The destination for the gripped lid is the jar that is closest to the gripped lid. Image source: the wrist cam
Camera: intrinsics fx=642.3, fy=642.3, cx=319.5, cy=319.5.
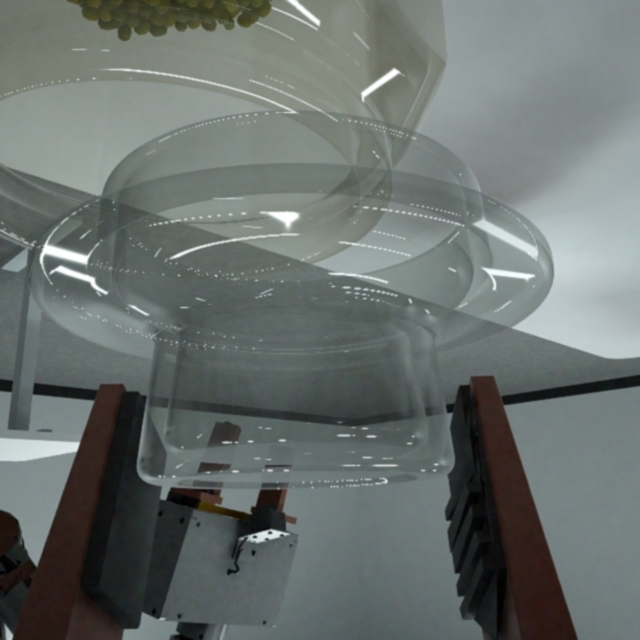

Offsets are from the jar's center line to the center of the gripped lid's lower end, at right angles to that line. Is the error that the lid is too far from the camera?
No
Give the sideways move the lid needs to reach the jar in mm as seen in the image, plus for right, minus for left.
-26.6 mm
